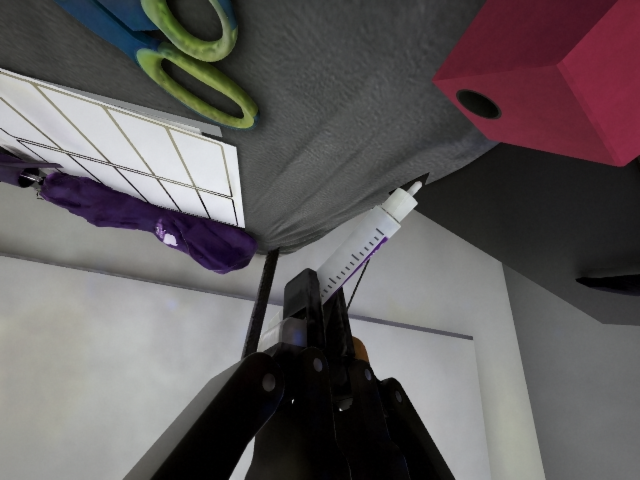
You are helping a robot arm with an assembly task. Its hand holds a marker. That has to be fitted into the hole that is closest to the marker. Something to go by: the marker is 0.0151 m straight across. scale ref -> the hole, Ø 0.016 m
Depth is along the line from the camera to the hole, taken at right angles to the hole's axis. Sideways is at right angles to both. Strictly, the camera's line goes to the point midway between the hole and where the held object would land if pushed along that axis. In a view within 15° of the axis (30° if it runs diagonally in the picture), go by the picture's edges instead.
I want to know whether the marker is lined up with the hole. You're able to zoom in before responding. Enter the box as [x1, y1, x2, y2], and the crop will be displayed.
[330, 40, 590, 300]
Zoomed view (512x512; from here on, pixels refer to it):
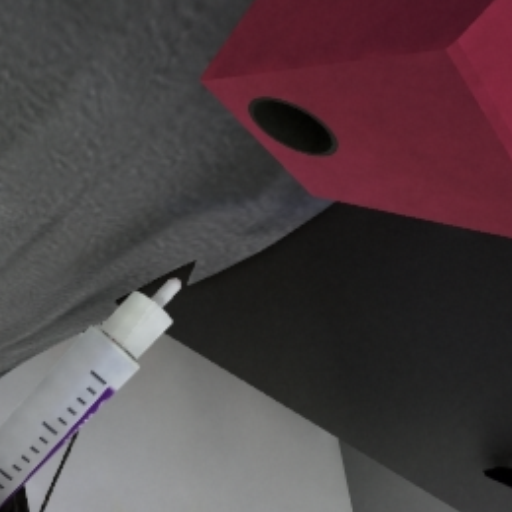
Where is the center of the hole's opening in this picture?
x=290, y=127
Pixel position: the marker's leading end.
x=178, y=279
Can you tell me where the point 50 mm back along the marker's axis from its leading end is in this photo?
x=29, y=435
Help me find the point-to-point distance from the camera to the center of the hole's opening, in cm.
10.7 cm
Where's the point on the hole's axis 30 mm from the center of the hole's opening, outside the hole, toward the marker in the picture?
x=173, y=266
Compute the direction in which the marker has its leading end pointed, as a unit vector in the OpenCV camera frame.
[0.64, -0.73, -0.25]
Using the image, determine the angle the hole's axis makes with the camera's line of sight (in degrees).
72.1°
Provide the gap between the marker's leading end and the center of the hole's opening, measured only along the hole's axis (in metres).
0.0316 m
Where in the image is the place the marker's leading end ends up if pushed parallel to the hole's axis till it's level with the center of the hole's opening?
x=303, y=134
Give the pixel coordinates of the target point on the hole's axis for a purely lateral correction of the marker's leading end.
x=168, y=273
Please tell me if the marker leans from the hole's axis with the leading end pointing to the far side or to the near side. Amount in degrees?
far side, 13.6°
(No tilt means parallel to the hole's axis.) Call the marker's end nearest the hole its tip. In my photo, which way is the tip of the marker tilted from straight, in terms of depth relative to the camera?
Away from the camera
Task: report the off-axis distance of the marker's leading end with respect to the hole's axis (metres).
0.0027 m
